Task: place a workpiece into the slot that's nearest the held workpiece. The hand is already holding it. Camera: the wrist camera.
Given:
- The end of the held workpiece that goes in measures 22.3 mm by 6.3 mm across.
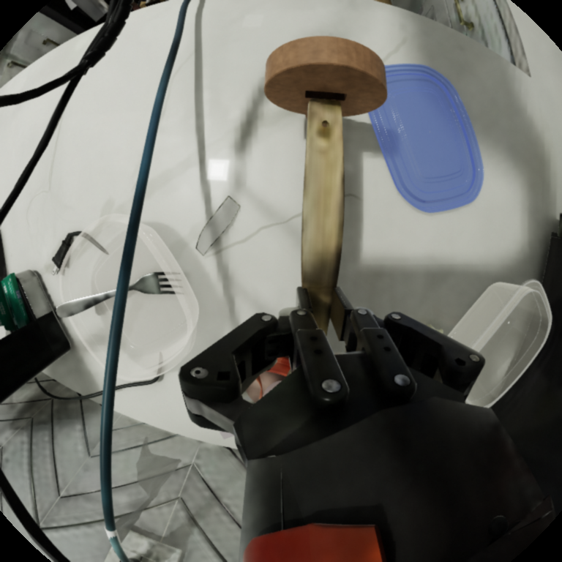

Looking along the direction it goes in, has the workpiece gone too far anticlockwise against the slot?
No
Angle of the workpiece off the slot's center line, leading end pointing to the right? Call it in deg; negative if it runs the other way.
1
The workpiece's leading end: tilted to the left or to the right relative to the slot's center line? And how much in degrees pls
Right, 1°
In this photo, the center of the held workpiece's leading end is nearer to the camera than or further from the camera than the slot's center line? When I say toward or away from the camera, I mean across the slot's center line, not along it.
Further
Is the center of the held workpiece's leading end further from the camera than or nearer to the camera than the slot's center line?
Further
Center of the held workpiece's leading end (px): (324, 100)
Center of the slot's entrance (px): (325, 95)
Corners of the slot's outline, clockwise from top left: (305, 90), (347, 94), (344, 100), (305, 97)
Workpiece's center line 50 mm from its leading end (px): (321, 168)
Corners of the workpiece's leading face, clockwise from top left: (310, 96), (340, 100), (338, 104), (309, 100)
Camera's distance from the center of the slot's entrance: 18.0 cm
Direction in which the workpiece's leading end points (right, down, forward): [0.06, -0.97, -0.25]
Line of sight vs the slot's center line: 62°
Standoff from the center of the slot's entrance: 0.002 m
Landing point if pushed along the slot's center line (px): (324, 97)
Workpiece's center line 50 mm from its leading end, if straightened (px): (323, 169)
